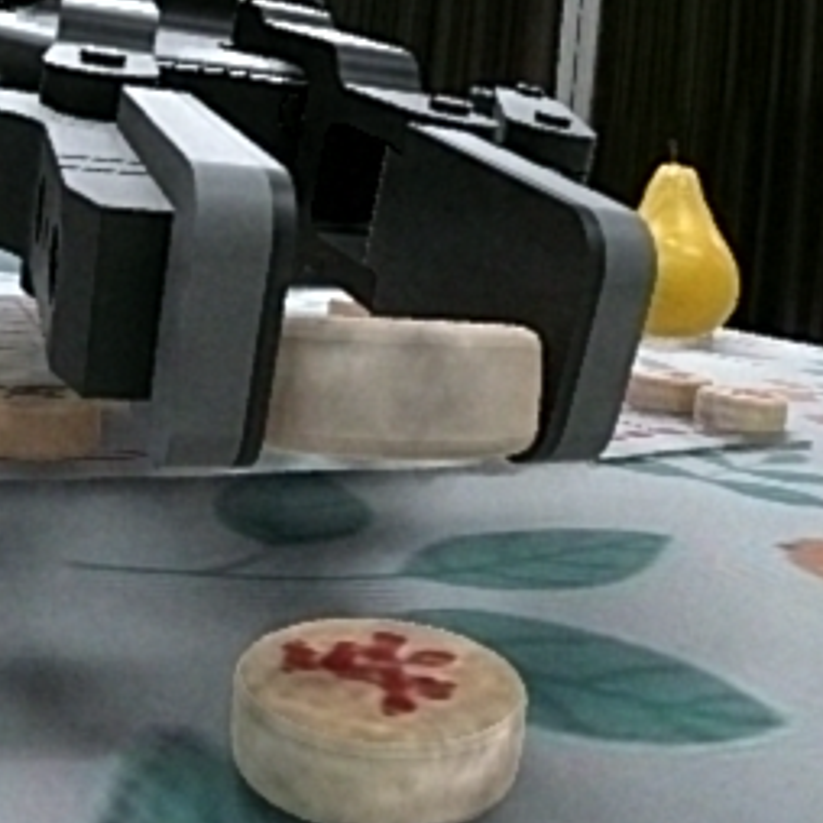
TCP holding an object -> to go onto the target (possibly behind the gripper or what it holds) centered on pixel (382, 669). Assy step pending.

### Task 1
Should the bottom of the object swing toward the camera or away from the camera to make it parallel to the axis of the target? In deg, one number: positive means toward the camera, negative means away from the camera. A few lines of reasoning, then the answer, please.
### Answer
If it were straight, the object would be seen about 77° from end-on
It's seen about 84° from end-on
Its back end leans 84 - 77 = 7° away from the camera, so its bottom points toward the camera
Answer: -7
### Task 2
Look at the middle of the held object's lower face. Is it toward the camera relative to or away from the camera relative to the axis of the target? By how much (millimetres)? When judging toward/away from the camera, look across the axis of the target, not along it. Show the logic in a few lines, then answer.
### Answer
Bottom at [377, 443], target at [382, 669]
Gap along the axis ≈ 20.0 mm
Pushed straight on, it lands at [357, 672]
Its miss has a component of 5.4 px toward the camera
Scale that way ≈ 5.07 px/mm
Offset = 5.4 / 5.07 = 1.1 mm
Answer: toward, 1.1 mm
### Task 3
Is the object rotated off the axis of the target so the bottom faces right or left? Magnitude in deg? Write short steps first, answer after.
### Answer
Bottom at [377, 443]
10 mm back along its center line: [382, 315]
If it were straight, that would be at [388, 316]
The difference has a component of 6.4 px left
At about 12.88 px/mm, that's 6.4 / 12.88 = 0.5 mm
Its back end leans asin(0.5 / 10) = 3° that way, so its bottom points right
Answer: right, 3°
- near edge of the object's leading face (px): [371, 462]
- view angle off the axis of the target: 64°
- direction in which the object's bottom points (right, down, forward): [-0.05, 1.00, -0.06]
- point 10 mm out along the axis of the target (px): [392, 560]
